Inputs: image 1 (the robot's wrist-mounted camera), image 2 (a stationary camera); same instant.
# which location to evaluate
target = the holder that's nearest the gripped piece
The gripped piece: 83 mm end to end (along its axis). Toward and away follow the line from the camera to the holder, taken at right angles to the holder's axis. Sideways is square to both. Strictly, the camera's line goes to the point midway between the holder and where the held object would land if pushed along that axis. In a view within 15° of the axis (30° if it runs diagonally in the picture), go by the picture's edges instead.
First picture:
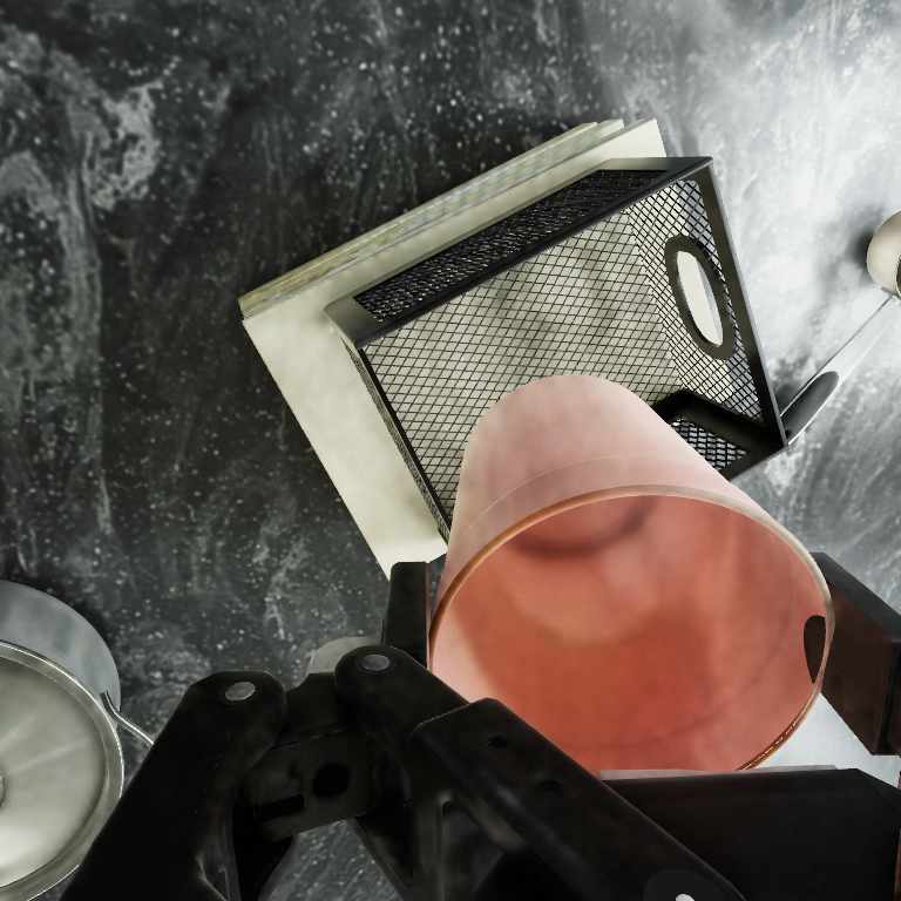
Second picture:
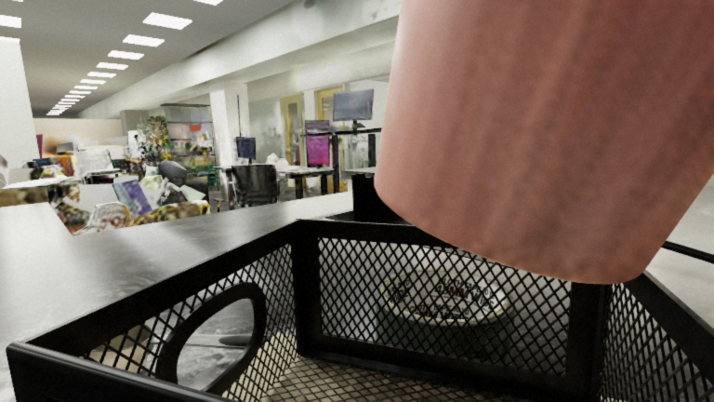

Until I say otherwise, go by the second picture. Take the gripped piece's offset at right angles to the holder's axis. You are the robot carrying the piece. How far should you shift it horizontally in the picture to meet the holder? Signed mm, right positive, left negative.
-20.3 mm

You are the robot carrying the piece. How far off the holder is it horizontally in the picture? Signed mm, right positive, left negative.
+20.3 mm

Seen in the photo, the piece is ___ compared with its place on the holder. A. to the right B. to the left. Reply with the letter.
A

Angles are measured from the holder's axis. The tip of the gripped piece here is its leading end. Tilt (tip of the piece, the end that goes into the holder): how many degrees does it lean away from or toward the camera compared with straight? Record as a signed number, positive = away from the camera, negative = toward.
3°

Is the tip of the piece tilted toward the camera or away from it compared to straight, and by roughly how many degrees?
Away from the camera, 3°

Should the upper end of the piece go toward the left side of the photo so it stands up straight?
Yes

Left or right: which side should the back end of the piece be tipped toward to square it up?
Left

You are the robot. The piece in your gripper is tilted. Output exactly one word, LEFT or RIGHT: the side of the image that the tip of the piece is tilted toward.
LEFT
